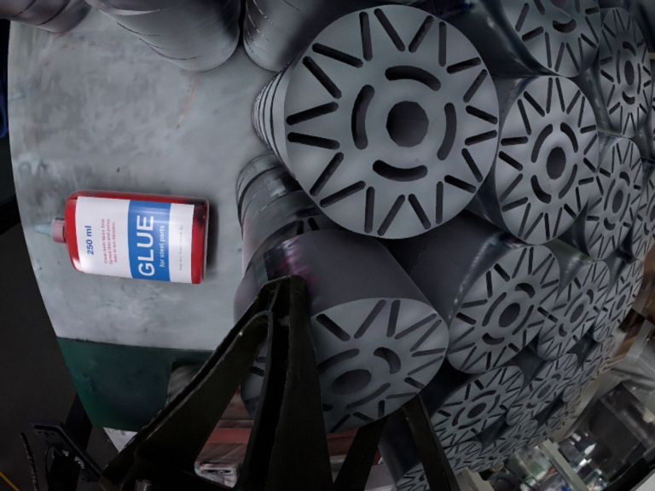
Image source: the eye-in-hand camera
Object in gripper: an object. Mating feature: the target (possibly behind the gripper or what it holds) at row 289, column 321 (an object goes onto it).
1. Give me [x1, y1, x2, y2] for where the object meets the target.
[120, 120, 470, 470]
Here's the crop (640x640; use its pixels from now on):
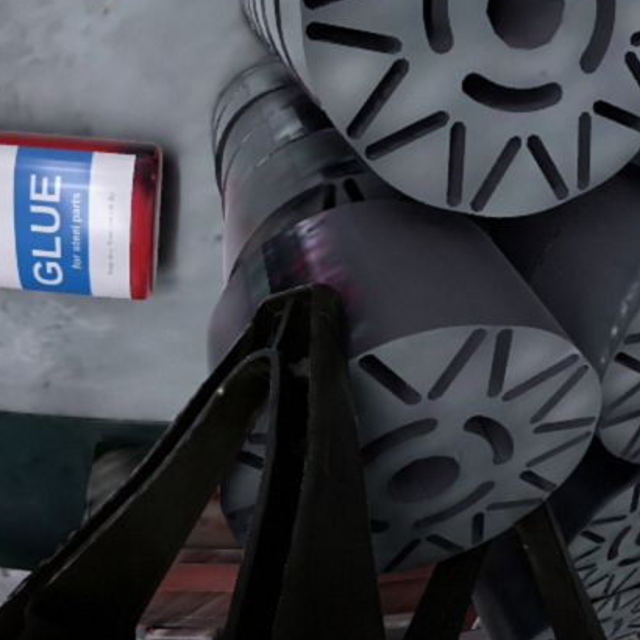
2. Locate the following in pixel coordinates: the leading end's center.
(368, 342)
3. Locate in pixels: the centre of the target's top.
(368, 309)
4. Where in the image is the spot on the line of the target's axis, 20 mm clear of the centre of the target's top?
(387, 352)
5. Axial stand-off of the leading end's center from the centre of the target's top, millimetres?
17.7 mm
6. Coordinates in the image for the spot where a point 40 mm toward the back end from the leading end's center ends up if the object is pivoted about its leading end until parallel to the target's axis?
(417, 463)
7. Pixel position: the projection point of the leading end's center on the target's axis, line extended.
(384, 347)
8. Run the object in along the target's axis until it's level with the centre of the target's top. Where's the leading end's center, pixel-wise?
(353, 304)
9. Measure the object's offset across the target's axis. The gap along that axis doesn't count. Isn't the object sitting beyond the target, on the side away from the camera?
No
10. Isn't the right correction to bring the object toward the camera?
No
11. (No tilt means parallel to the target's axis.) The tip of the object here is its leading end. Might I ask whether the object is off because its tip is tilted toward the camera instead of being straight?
Yes
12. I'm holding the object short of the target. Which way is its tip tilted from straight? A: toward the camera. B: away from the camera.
A
